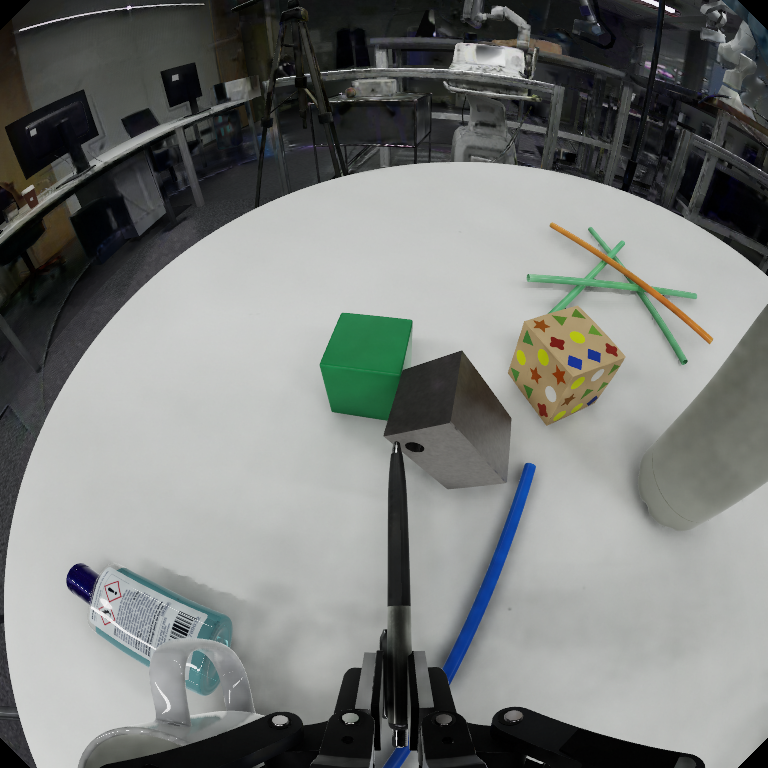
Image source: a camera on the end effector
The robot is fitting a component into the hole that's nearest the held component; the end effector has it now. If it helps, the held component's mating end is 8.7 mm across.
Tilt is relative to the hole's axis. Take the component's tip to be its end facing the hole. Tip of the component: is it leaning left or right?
Left.

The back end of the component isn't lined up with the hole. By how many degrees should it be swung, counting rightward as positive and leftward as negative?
-14°

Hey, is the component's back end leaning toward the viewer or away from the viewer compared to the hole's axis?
Toward

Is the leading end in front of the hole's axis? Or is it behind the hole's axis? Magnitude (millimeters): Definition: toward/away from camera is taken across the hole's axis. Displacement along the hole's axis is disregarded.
In front, 6.4 mm

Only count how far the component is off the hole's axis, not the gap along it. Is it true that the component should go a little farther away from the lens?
Yes
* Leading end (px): (396, 442)
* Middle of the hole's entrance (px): (414, 447)
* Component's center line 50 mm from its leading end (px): (398, 543)
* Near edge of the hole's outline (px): (416, 442)
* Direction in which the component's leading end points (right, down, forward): [0.00, -0.75, 0.66]
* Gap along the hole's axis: 3.4 mm
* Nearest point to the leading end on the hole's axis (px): (413, 453)
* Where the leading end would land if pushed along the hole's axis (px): (398, 436)
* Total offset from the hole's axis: 11.3 mm
